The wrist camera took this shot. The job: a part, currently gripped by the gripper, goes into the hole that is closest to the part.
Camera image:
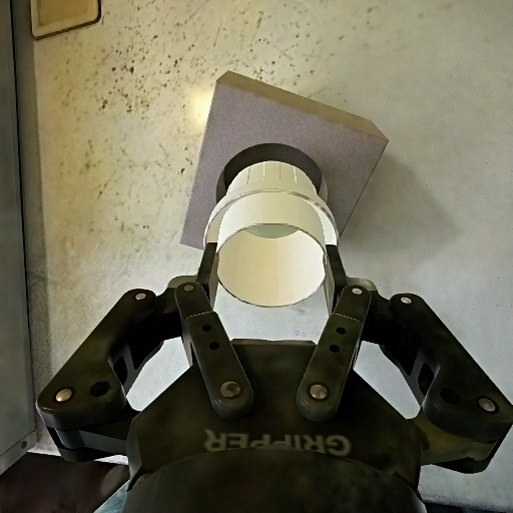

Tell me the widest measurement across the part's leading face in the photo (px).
90 px
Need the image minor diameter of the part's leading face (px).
78 px
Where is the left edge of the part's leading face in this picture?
(226, 200)
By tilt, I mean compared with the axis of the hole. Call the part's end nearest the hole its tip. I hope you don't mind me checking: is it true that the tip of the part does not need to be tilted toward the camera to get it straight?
Yes
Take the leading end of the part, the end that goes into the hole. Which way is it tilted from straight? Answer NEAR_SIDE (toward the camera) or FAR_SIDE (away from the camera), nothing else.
NEAR_SIDE
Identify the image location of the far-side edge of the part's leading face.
(269, 238)
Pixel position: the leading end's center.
(271, 202)
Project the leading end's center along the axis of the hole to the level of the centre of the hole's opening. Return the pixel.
(271, 199)
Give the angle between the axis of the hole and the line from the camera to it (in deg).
23°
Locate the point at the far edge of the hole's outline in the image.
(268, 246)
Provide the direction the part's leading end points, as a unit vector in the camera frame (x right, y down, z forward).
[0.04, -0.64, 0.76]
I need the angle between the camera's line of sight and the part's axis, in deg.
32°
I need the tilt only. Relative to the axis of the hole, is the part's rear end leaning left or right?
Right
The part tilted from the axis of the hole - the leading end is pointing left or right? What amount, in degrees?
Left, 2°
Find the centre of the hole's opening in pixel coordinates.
(271, 199)
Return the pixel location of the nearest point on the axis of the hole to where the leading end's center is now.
(271, 202)
